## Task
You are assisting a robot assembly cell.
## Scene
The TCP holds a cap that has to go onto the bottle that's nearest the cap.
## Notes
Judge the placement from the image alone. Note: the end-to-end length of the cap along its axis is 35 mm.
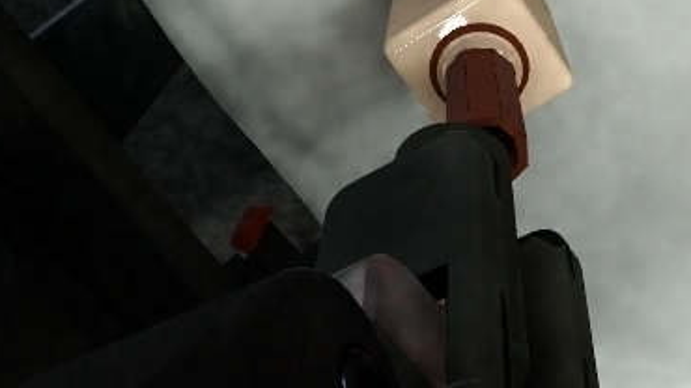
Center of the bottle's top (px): (487, 153)
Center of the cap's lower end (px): (451, 166)
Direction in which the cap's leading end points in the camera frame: [0.04, -0.56, 0.83]
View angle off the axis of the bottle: 28 deg
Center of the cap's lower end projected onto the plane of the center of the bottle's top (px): (451, 154)
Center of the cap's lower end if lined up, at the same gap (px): (488, 166)
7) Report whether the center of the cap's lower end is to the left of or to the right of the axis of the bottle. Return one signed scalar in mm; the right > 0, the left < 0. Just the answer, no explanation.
-5
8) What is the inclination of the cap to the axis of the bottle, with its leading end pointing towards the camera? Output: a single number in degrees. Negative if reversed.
12
